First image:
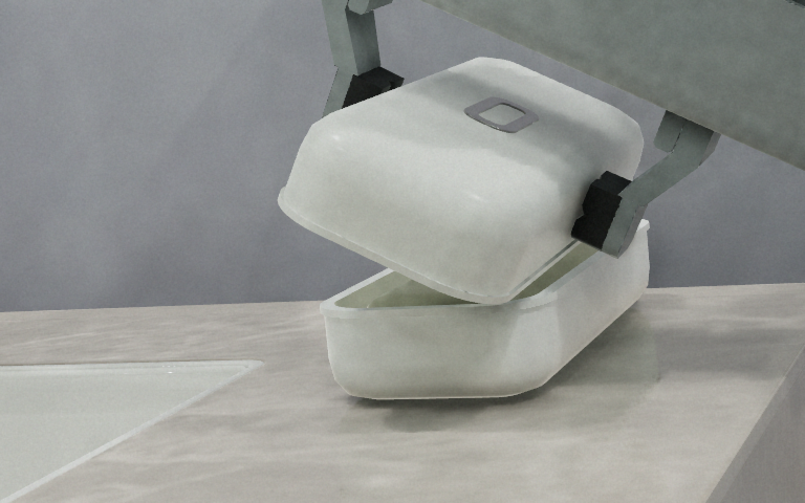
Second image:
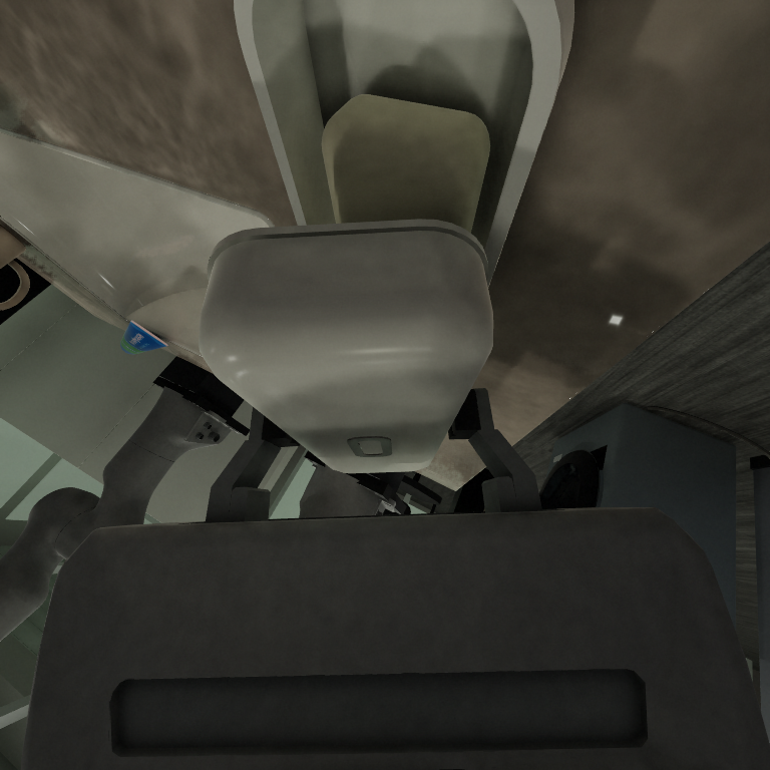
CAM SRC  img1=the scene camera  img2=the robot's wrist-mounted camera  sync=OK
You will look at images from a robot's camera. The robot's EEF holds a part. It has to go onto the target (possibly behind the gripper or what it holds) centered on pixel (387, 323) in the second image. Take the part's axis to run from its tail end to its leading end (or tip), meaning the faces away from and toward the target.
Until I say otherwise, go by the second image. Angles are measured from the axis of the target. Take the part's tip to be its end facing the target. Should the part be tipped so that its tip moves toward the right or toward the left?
Its tip should move toward the right.
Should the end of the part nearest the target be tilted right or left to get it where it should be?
right
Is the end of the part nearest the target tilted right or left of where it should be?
left
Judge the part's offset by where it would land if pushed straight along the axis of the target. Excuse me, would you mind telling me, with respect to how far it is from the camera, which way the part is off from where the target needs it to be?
Too far from the camera
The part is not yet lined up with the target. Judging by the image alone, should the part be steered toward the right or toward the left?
Toward the left
